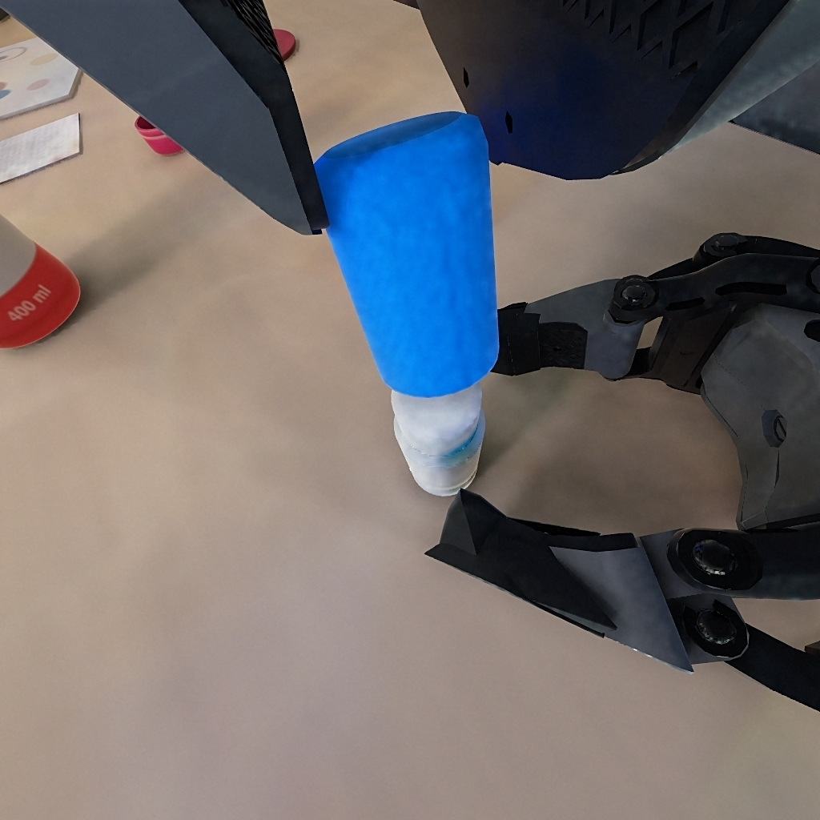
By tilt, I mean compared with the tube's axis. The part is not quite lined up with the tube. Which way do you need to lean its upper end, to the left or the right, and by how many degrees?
To the right, 5°
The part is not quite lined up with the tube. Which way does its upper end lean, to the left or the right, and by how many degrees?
To the left, 5°
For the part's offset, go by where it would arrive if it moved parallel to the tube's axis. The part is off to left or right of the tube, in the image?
Right
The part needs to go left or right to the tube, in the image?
Left
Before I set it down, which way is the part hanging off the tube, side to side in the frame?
Right
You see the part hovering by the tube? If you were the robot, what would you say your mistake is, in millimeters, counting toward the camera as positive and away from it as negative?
-1.3 mm
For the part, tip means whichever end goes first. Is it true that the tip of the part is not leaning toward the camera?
No
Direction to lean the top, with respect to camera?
Toward the camera.
